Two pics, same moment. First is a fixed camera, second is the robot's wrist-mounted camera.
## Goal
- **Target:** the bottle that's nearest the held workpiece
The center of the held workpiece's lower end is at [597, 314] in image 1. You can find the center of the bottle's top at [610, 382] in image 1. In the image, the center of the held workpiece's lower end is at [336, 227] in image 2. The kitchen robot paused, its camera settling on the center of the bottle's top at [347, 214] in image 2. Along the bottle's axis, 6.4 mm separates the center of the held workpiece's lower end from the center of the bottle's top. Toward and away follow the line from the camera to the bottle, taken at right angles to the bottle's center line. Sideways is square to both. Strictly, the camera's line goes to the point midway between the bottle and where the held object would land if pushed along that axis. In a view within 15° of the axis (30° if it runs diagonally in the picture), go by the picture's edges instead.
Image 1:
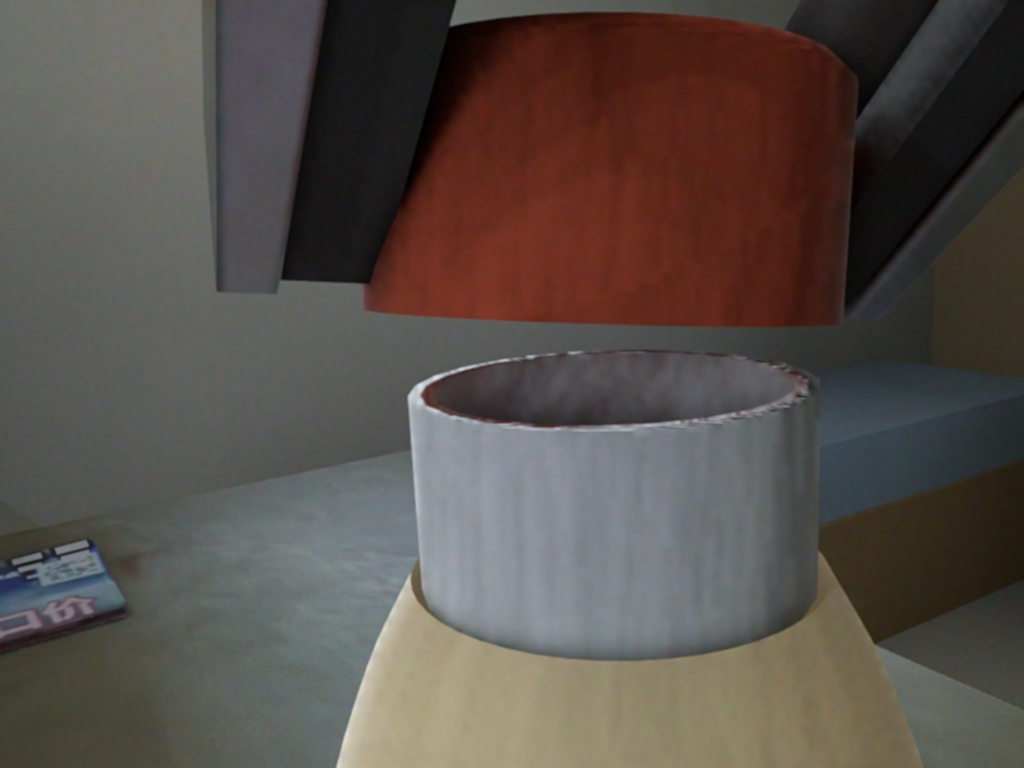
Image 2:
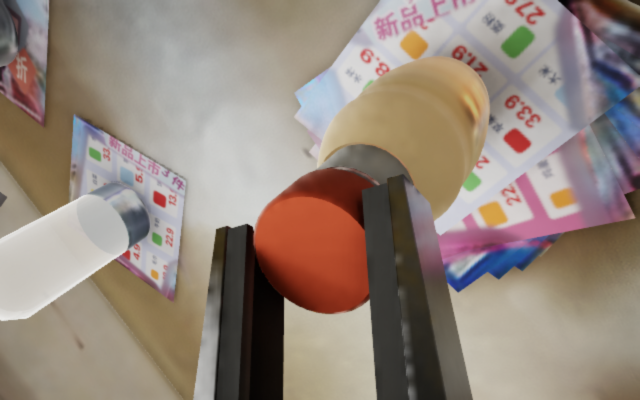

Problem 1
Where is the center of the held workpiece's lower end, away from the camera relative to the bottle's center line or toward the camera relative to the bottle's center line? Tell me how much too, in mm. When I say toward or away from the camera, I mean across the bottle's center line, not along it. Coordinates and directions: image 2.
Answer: Away, 2.2 mm
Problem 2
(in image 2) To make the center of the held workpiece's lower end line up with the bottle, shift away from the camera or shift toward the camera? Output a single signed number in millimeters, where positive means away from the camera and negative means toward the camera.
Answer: -2.2
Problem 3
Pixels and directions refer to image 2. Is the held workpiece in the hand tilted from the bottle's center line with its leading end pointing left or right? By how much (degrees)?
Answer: Left, 0.6°
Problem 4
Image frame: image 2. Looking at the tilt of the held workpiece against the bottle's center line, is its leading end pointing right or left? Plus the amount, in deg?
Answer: Left, 0.6°
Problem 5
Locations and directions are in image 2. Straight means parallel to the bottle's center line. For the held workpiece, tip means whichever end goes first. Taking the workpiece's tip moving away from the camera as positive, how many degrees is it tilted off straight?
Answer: 6.4°
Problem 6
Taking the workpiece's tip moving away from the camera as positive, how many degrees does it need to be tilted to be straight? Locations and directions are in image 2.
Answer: -6.4°
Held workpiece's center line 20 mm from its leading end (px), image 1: [605, 75]
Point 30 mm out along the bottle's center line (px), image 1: [600, 28]
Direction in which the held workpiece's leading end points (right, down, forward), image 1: [-0.03, 0.99, 0.11]
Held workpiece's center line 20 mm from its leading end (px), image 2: [313, 257]
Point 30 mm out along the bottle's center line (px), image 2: [306, 263]
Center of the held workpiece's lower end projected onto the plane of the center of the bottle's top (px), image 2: [344, 218]
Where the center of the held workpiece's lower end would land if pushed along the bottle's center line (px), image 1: [599, 386]
